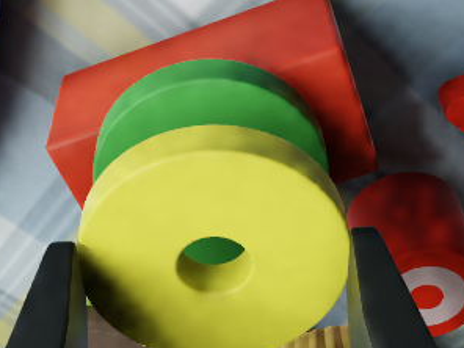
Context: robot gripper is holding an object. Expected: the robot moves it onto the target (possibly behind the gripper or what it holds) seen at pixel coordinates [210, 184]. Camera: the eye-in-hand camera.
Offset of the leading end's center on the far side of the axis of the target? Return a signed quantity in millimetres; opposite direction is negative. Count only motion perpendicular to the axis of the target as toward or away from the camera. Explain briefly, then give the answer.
Leading end at (213,235), target at (210,184)
Gap along the axis ≈ 19.0 mm
Pushed straight on, it lands at (212,170)
Its miss has a component of 13.9 px nearer to the camera
Scale that way ≈ 4.41 px/mm
Offset = 13.9 / 4.41 = 3.2 mm
Answer: -3.2
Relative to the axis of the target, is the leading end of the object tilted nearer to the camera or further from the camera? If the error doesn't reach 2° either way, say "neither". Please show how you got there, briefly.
Leading end at (213,235)
10 mm back along its center line: (214,276)
If it were straight, that would be at (214,276)
The difference has a component of 0.2 px nearer to the camera
At about 4.72 px/mm, that's 0.2 / 4.72 = 0.0 mm
Its tail end leans asin(0.0 / 10) = 0° that way
Answer: neither
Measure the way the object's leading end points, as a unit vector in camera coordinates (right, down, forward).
[-0.01, -0.62, 0.78]
